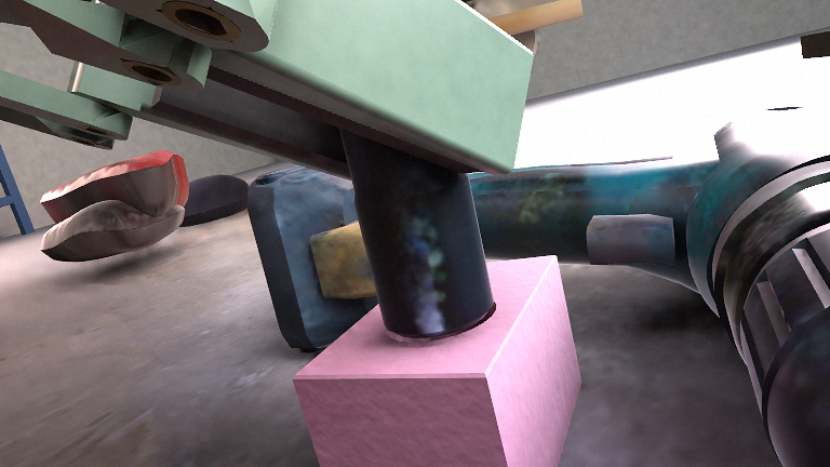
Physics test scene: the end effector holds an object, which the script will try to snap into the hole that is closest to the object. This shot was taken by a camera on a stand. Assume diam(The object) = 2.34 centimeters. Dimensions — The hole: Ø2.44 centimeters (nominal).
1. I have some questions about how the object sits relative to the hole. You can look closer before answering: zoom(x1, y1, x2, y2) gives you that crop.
zoom(260, 30, 590, 360)
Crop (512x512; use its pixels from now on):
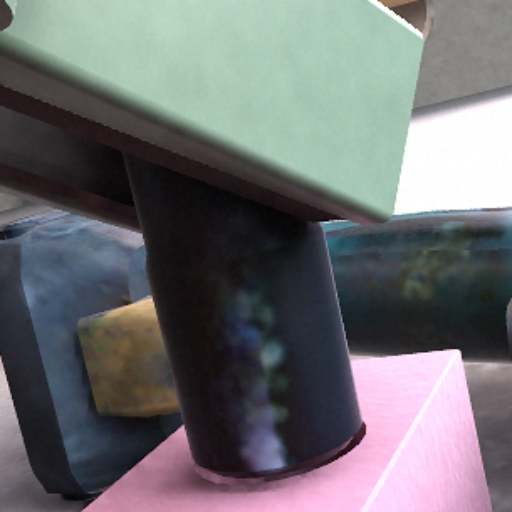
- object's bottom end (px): (278, 445)
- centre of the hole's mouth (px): (280, 444)
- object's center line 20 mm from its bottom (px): (246, 303)
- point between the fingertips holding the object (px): (262, 146)
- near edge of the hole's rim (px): (288, 478)
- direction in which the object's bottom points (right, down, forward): [0.22, 0.96, 0.19]
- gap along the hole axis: 1.2 mm
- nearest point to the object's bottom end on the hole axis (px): (278, 436)
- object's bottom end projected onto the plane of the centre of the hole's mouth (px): (280, 453)
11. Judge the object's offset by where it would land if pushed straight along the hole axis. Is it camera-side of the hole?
Yes.
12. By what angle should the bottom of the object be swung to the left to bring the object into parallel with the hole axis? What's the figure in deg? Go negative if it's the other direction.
-1
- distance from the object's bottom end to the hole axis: 3.5 mm
